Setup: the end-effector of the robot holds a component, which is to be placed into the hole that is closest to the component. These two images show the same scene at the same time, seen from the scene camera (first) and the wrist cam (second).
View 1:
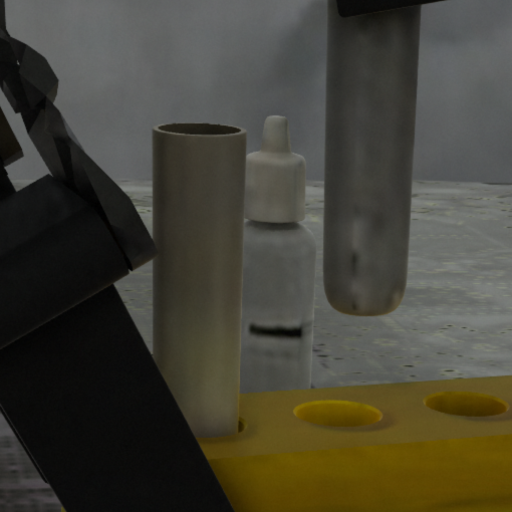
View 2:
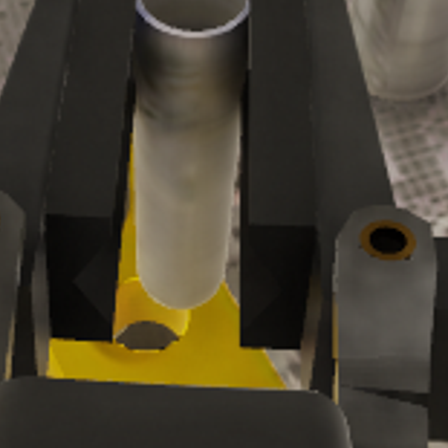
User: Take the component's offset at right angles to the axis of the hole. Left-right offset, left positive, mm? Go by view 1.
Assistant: -3.8 mm
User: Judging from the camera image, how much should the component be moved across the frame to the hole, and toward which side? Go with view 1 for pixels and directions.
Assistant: 3.8 mm toward the left
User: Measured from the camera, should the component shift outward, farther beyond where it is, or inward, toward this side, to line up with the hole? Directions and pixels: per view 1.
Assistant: Inward
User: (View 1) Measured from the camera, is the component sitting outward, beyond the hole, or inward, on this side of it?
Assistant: Outward
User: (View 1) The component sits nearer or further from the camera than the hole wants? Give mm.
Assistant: Further, 6.2 mm.
